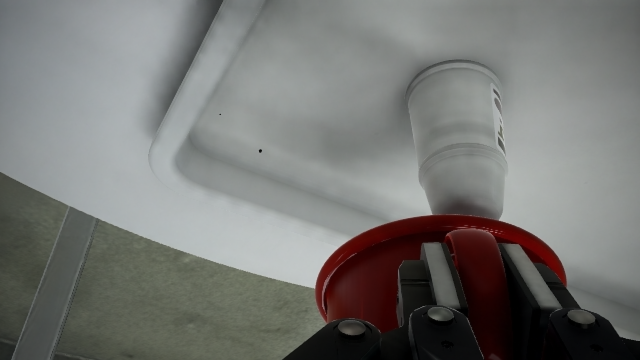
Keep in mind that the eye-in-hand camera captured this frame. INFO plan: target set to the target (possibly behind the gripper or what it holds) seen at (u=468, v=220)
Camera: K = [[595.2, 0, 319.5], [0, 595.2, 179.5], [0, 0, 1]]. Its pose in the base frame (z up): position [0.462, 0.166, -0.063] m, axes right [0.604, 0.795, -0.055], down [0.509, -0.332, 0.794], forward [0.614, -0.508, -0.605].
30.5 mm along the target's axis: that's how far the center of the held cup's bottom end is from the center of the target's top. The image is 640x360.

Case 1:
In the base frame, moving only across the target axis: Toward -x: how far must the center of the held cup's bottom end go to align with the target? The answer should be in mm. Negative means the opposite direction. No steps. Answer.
-6.6

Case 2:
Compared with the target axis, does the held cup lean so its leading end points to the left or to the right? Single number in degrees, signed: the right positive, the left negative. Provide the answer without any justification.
-2.2

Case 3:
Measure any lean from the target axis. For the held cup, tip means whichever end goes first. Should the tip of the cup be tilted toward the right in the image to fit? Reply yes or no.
yes

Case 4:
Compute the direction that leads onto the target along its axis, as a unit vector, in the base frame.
[0.00, 0.00, -1.00]

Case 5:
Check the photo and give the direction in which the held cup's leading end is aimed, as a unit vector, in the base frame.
[0.10, -0.09, -0.99]

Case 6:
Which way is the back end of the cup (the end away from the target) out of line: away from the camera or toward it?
Toward it

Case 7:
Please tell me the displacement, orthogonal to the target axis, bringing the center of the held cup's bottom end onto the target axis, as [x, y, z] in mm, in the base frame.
[6.6, 13.2, 0.0]

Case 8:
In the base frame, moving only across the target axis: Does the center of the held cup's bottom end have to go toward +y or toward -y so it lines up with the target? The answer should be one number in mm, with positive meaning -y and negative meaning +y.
-13.2
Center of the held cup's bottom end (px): (436, 290)
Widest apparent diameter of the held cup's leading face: 247 px
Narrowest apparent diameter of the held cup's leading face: 138 px
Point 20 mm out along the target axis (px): (473, 264)
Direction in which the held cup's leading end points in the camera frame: [0.04, -0.71, 0.70]
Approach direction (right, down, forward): [0.05, -0.79, 0.60]
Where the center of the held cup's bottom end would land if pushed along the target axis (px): (431, 222)
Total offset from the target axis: 14.7 mm
